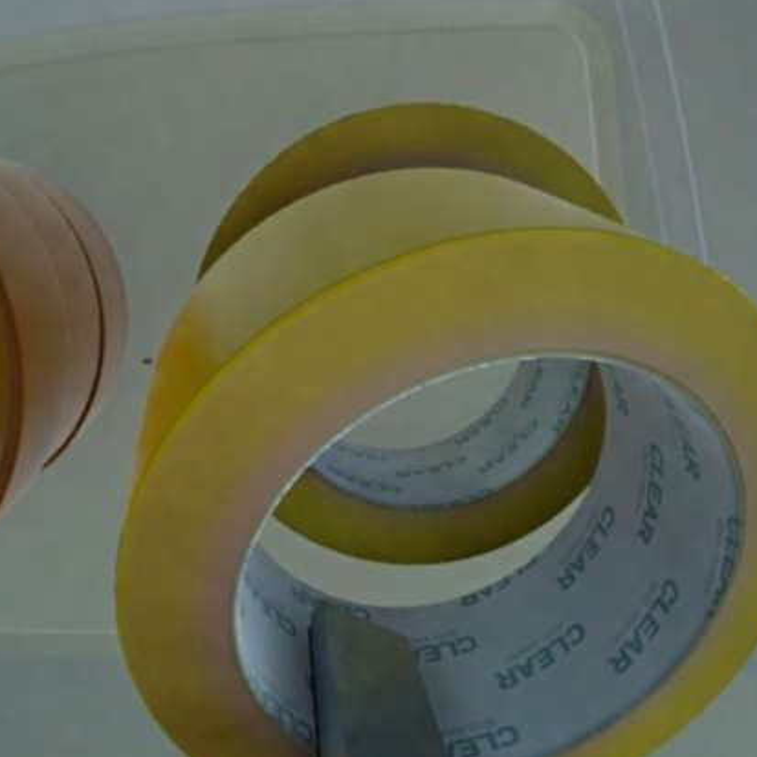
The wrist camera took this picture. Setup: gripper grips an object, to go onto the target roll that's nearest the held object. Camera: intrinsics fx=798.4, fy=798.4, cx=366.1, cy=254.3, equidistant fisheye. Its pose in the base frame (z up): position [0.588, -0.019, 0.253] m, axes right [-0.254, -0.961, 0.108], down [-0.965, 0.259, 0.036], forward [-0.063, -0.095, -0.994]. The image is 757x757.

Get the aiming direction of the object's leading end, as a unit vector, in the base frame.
[0.20, 0.01, -0.98]
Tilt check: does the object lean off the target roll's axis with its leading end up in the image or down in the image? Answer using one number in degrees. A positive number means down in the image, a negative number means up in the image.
-11
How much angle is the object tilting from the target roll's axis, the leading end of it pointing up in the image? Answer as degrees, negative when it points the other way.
11
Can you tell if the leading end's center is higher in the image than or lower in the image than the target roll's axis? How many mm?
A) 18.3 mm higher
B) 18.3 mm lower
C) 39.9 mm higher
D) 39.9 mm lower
B
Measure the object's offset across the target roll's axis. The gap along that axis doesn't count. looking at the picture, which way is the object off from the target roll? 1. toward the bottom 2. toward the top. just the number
1
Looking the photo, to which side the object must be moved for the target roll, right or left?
Right
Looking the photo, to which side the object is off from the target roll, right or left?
Left
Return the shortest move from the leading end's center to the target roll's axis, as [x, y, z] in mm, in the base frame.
[16.1, -10.5, 0.0]
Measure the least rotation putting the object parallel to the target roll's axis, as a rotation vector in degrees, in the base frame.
[-1, 12, 0]
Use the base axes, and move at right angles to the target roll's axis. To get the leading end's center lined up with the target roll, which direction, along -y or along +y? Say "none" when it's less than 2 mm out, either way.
-y
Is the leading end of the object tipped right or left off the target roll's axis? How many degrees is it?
4° left
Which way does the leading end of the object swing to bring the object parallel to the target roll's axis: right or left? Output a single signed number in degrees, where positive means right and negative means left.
4
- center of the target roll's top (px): (431,343)
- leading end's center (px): (421,439)
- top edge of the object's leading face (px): (436,167)
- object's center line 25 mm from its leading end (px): (450,496)
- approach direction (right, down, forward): [-0.11, -0.04, 0.99]
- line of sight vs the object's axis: 30°
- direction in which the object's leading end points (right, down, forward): [-0.17, -0.23, 0.96]
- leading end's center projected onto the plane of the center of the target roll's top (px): (406,417)
